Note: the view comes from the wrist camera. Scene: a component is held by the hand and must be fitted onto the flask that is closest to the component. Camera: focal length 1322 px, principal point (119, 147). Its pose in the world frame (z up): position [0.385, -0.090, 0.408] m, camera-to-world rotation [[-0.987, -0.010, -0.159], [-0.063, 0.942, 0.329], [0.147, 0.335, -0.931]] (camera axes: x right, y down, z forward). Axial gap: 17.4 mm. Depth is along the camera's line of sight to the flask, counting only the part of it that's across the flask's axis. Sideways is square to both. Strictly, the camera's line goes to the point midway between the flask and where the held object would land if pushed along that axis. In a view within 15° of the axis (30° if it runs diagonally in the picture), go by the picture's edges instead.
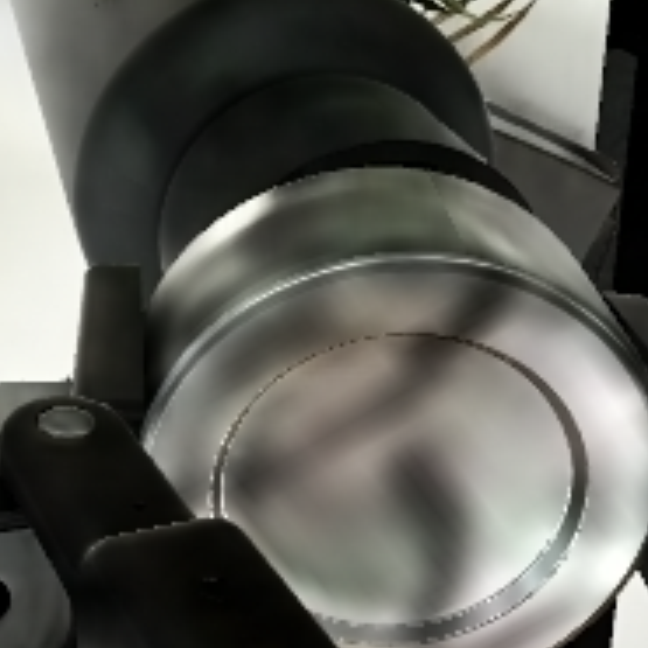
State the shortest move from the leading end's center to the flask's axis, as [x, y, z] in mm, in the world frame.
[-7.5, -0.6, 0.0]
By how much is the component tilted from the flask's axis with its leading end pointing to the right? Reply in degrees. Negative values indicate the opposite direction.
+9
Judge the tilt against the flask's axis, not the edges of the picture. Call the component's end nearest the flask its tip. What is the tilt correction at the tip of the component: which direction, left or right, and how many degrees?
Left, 9°
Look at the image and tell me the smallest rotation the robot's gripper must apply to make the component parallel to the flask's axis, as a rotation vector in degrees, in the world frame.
[3, -9, 0]
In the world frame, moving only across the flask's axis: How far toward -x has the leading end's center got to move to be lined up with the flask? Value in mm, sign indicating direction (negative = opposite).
+7.5
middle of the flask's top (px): (378, 313)
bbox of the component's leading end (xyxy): [129, 164, 604, 573]
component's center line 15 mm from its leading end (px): (386, 455)
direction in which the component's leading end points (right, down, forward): [0.02, -0.37, 0.93]
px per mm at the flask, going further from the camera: 6.4
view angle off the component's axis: 33 degrees
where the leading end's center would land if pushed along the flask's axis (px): (323, 317)
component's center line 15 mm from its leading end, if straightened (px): (408, 450)
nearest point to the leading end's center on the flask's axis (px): (425, 377)
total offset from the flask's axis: 7.5 mm
